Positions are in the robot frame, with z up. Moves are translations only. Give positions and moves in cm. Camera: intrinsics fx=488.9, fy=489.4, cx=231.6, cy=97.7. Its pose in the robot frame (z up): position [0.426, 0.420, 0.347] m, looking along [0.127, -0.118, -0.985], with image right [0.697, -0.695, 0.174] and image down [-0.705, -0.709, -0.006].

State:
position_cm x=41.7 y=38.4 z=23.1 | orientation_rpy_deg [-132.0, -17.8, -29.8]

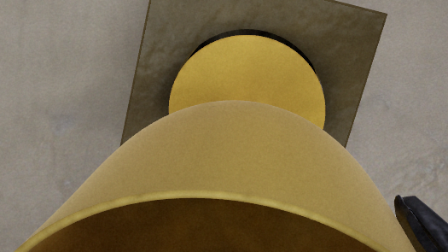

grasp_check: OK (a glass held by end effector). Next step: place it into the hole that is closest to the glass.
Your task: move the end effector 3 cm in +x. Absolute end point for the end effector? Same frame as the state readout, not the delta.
x=44.7 y=38.4 z=23.1
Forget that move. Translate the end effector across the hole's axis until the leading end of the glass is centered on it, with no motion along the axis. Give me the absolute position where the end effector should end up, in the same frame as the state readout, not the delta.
x=41.6 y=38.4 z=23.1
